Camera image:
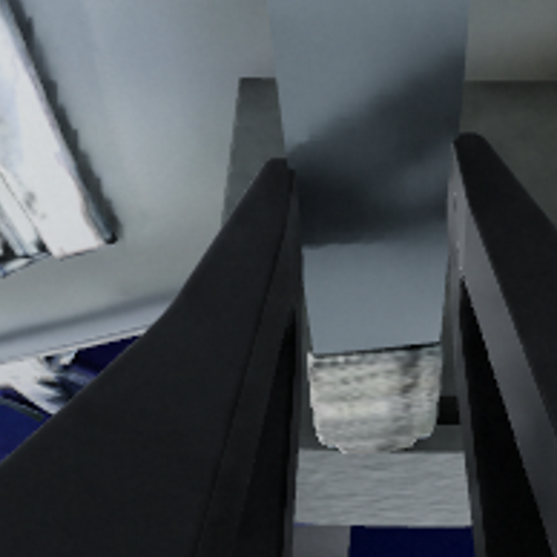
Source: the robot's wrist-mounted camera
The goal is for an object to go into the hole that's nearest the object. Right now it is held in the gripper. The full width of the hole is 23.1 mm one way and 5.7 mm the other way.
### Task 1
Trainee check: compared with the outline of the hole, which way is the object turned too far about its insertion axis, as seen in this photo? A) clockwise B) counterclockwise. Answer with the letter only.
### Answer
B
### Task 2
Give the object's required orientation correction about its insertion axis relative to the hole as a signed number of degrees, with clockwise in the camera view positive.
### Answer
8°
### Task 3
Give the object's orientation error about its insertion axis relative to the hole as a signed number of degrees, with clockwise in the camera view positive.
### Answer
-8°
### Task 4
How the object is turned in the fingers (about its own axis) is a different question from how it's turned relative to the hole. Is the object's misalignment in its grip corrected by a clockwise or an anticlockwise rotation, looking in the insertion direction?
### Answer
Clockwise
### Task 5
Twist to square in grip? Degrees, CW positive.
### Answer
+5°
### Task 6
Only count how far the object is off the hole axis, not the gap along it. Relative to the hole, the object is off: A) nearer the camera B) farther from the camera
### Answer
A
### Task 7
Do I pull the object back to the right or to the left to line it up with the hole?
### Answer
right
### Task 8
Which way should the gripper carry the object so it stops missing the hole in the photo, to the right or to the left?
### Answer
It should carry it to the right.
